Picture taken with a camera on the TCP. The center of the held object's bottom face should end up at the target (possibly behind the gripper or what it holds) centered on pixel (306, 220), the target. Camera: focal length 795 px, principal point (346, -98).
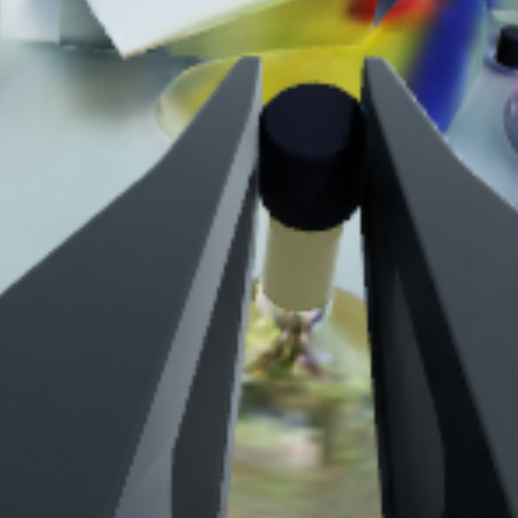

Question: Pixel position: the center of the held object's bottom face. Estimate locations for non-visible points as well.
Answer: (312, 188)

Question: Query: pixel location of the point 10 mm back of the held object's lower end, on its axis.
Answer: (313, 138)

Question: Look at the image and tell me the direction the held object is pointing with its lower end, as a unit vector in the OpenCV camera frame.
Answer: [-0.04, 0.86, 0.51]

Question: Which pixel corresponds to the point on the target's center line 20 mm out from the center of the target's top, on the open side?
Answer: (323, 105)

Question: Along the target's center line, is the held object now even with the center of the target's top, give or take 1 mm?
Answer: no

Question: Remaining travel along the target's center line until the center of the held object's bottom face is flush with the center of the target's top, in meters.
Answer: 0.0097 m

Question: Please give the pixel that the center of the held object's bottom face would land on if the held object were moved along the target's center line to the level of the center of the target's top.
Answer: (303, 244)

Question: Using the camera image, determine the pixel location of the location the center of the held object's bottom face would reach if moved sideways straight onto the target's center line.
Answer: (314, 166)

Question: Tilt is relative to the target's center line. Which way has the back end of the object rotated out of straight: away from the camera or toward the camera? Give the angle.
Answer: Toward the camera, 13°

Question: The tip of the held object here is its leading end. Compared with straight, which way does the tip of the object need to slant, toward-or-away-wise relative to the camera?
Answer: Toward the camera

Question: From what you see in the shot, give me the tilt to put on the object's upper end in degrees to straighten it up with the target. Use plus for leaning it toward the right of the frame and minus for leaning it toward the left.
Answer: 5°

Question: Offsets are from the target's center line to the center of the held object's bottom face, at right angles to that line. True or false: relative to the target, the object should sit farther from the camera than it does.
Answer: True
